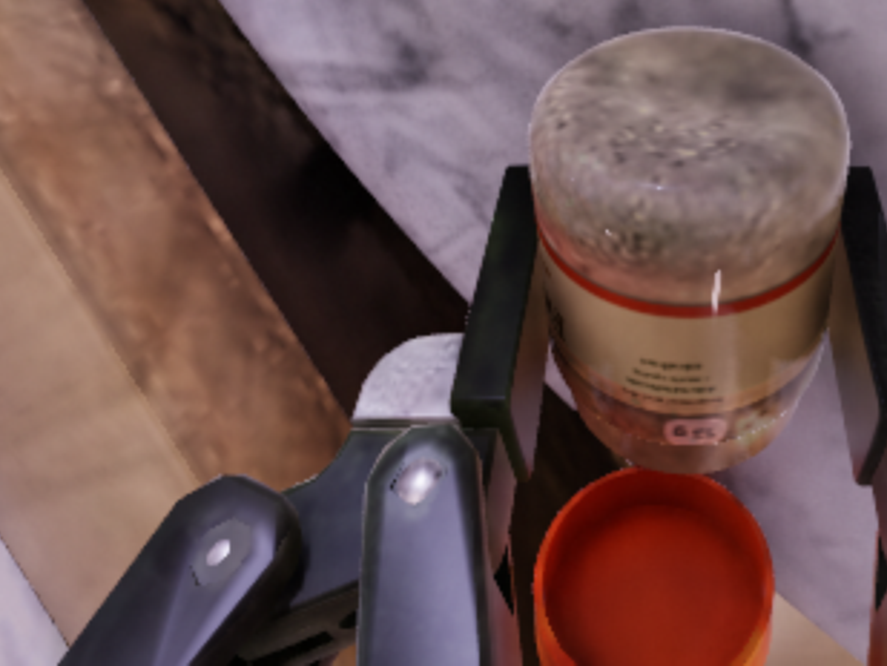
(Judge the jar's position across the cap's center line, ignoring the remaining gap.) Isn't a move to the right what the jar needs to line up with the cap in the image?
No
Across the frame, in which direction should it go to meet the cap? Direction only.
left
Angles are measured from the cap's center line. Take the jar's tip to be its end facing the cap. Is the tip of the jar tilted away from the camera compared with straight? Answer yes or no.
yes
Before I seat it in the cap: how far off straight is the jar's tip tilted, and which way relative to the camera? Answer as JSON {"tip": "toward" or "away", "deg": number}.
{"tip": "away", "deg": 12}
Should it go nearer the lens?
Yes
